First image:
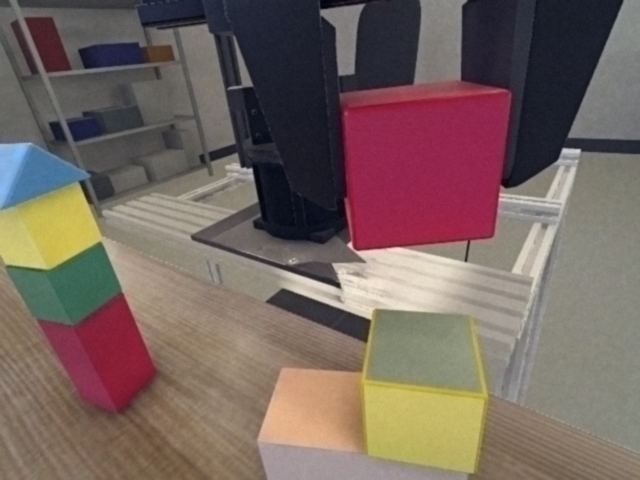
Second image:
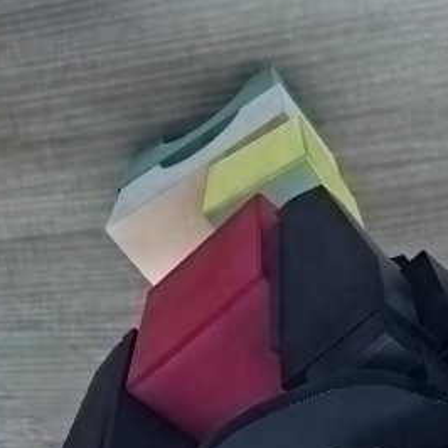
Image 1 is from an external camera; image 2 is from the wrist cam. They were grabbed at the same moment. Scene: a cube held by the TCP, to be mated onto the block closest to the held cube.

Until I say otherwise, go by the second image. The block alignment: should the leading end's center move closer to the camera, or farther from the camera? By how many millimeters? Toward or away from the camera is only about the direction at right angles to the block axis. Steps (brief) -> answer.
The second image: leading end at (256,289), block at (287,234)
The first image: leading end at (409,219), block at (421,344)
Let g be the gap along the axis, d the offset away from the second image's camera, and s the offset to the right in the second image
s ≈ -7.2 mm
In the second image it looks 9.7 mm out along the axis: 0.46 g + 0.89 d + 0.04 s = 9.7
In the first image it looks 29.9 mm out along the axis: 0.73 g - 0.61 d - 0.3 s = 29.9
Solving: g = 33.1 mm, d = -5.9 mm
Answer: 5.9 mm farther

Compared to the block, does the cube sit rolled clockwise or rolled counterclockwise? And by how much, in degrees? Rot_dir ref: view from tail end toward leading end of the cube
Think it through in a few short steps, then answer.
Across its leading end, its midline runs from (201,335) to (315,237)
Matched to the block, that would run from (189,323) to (327,250)
So it's rolled about 14° counterclockwise
Answer: 14° counterclockwise

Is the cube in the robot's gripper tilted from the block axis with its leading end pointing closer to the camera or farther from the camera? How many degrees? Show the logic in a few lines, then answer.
If it were straight, the cube would be seen about 31° from end-on
It's seen about 32° from end-on
Its tail end leans 32 - 31 = 1° farther from the camera, so its leading end points closer to the camera
Answer: 1° closer

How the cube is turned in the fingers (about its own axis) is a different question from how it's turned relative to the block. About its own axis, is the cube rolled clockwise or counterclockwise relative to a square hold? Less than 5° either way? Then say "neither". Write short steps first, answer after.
Across its leading end, its midline runs from (201,335) to (315,237)
Square in the fingers, that would run from (201,335) to (315,237)
So it's rolled about 0°
Answer: neither

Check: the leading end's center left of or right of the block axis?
Left

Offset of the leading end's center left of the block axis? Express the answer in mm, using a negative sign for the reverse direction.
7.2

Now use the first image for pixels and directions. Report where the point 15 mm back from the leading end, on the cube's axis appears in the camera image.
(409,160)

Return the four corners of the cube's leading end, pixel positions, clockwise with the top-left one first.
(344,204), (452,193), (495,239), (353,253)

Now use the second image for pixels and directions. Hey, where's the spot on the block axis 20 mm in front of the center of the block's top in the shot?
(292,277)

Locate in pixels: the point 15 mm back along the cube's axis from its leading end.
(257,334)

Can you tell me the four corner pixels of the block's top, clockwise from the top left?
(198,215), (309,152), (373,250), (267,308)

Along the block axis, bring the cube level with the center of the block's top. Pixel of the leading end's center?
(254,214)

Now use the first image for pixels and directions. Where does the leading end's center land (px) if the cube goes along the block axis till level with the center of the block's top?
(408,322)

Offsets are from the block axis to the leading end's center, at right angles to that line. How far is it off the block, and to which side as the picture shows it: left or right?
3.7 mm to the left

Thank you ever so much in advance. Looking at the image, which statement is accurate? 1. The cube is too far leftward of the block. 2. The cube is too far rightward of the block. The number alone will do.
1
